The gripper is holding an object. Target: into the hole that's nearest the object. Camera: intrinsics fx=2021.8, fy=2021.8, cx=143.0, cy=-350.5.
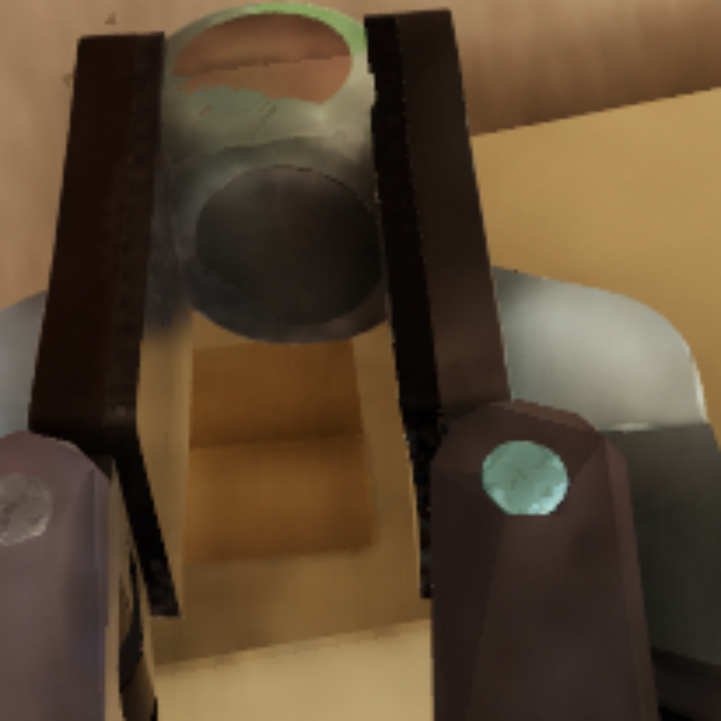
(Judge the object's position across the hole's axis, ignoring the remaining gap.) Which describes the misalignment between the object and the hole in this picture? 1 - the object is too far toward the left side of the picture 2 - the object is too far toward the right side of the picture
2
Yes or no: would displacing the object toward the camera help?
Yes
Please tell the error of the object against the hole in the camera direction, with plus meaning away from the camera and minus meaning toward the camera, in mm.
+1 mm
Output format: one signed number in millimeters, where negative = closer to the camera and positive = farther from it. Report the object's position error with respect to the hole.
1
